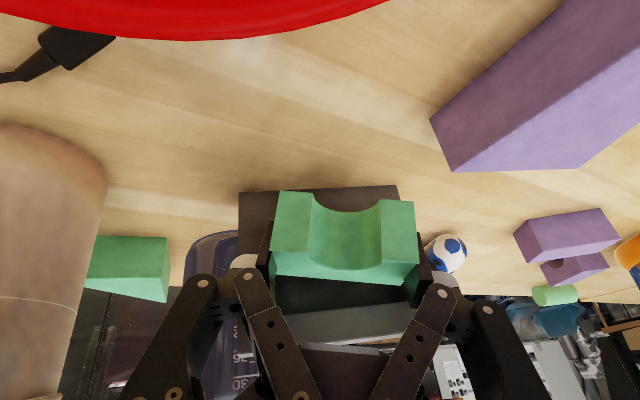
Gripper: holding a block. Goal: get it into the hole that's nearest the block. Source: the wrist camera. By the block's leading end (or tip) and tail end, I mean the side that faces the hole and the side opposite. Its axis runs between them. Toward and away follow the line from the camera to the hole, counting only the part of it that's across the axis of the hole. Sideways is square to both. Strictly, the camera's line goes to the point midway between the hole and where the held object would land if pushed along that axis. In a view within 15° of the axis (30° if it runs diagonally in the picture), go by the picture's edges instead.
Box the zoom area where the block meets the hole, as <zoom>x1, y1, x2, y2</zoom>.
<zoom>230, 170, 460, 400</zoom>
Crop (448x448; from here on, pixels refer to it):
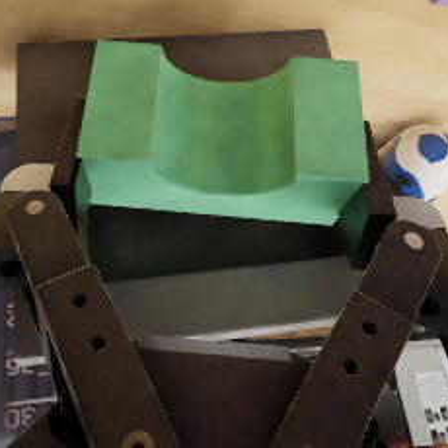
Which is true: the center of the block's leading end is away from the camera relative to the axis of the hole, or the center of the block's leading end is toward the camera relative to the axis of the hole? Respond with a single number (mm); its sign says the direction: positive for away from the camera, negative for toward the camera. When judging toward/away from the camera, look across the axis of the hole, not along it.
11.0
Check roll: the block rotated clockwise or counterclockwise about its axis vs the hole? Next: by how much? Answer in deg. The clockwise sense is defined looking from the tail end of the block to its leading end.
Clockwise, 12 degrees
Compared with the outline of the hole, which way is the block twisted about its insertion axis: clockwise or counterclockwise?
It's twisted clockwise.
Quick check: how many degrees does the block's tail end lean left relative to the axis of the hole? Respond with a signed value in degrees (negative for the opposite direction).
4
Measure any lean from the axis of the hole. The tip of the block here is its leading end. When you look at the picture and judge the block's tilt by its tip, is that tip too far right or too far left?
The tip is too far right.
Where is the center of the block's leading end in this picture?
(213, 158)
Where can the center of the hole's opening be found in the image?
(212, 201)
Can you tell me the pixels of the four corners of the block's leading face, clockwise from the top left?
(106, 98), (326, 117), (332, 226), (89, 204)
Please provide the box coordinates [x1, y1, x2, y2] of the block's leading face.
[89, 98, 332, 226]
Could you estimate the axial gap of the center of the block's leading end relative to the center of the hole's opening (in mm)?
5.7 mm
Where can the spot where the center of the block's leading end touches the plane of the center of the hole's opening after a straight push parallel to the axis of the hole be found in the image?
(210, 165)
